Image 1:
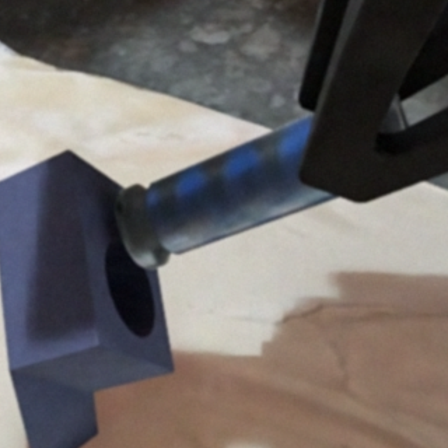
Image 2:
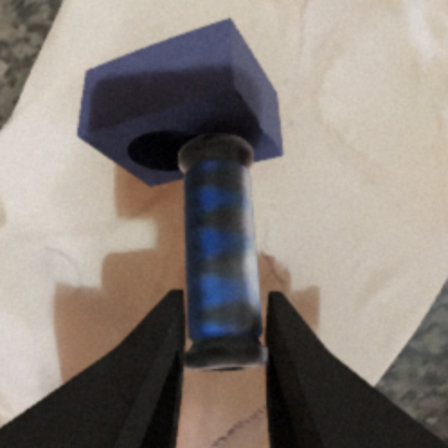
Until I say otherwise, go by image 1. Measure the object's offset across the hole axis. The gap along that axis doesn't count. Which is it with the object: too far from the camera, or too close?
Too far from the camera, 7 mm.

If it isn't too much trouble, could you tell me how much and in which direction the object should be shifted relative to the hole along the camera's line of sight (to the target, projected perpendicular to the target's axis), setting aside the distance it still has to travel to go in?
7 mm toward the camera

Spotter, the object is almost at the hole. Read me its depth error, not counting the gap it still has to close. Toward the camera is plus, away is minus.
-7 mm

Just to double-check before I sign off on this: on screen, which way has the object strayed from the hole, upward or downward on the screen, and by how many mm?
Upward, 13 mm

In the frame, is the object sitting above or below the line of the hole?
Above
